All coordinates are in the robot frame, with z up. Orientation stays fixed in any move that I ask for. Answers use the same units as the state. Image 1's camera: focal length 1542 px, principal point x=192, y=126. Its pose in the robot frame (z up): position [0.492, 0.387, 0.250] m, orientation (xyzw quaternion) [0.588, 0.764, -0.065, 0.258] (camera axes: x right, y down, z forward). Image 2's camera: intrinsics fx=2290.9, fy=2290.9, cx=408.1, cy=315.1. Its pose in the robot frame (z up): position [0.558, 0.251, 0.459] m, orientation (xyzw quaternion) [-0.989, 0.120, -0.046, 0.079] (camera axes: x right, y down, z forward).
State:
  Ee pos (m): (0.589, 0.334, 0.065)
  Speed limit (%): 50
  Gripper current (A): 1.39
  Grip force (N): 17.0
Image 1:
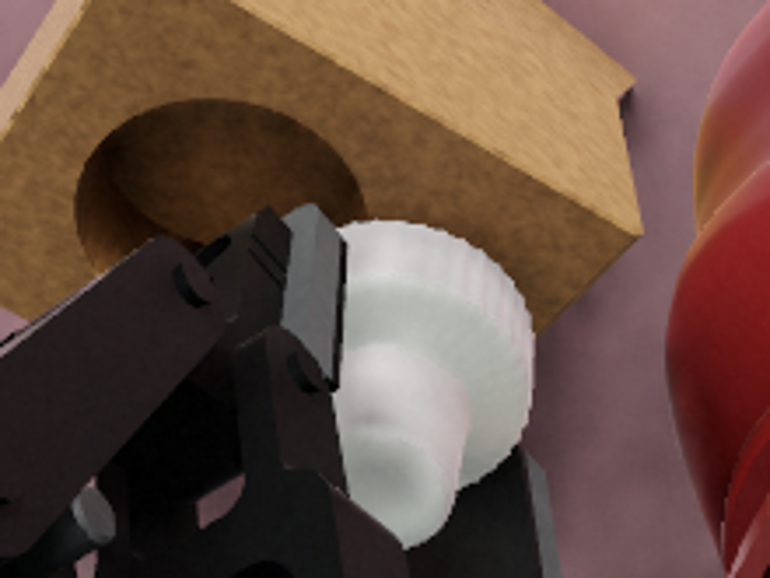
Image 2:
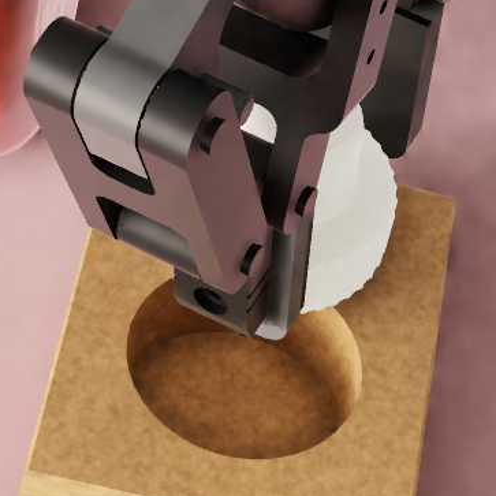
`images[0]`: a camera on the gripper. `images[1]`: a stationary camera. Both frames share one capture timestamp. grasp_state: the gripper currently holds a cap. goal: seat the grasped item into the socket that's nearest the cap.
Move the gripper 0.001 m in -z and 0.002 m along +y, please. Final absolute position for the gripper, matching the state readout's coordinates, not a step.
(0.589, 0.336, 0.064)
